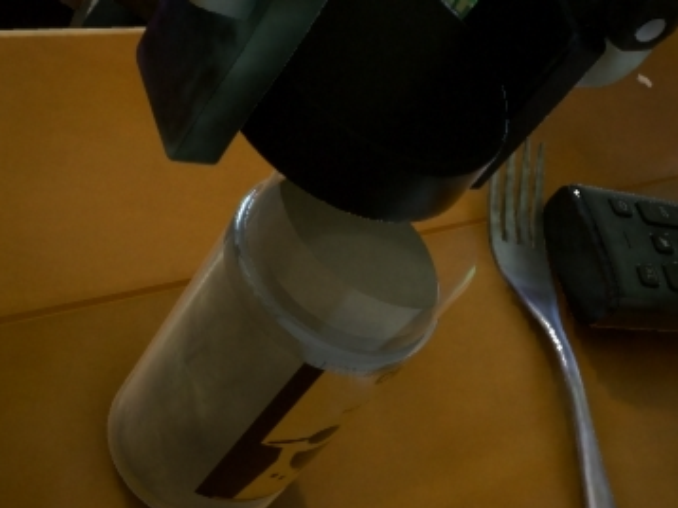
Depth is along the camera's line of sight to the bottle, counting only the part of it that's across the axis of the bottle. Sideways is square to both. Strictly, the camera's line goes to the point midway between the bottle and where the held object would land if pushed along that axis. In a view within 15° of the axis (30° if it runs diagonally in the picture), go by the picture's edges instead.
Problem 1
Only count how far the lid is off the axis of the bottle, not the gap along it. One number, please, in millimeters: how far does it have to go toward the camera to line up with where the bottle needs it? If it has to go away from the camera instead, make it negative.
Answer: -8.2 mm
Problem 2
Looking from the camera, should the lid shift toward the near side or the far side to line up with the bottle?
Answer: Far side
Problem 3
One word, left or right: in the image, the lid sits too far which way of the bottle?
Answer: left
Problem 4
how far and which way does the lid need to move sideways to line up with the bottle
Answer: 15.1 mm right
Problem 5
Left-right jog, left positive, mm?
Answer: -15.1 mm
